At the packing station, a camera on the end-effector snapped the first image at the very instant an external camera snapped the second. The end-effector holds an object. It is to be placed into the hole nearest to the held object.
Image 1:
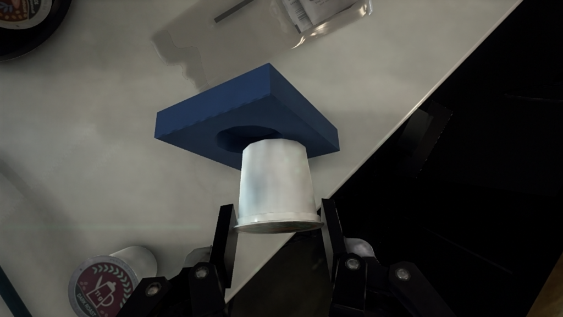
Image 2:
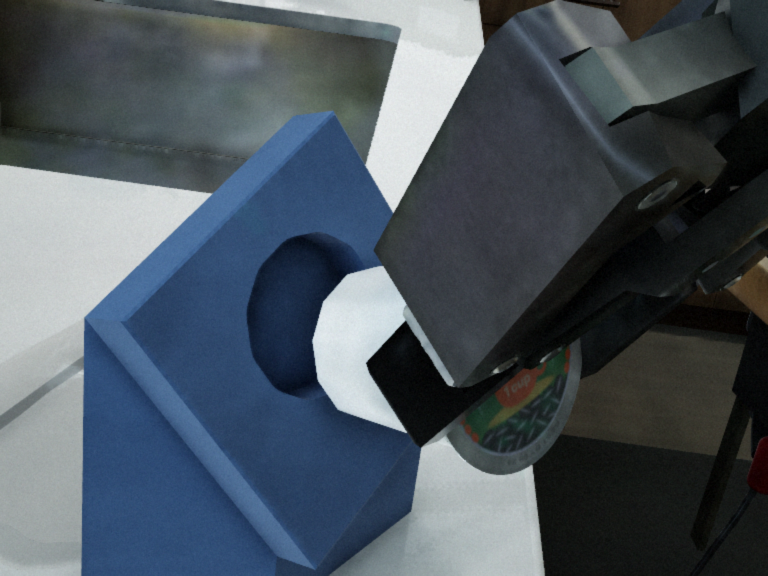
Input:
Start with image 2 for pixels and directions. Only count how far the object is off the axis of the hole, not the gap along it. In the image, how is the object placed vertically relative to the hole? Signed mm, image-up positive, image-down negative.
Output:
-5.2 mm

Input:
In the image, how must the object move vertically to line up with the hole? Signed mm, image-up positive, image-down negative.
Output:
+5.2 mm

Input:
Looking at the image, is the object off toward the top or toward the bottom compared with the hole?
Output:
It's off toward the bottom of the image.

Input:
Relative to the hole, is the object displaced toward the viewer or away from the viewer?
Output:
Away from the viewer
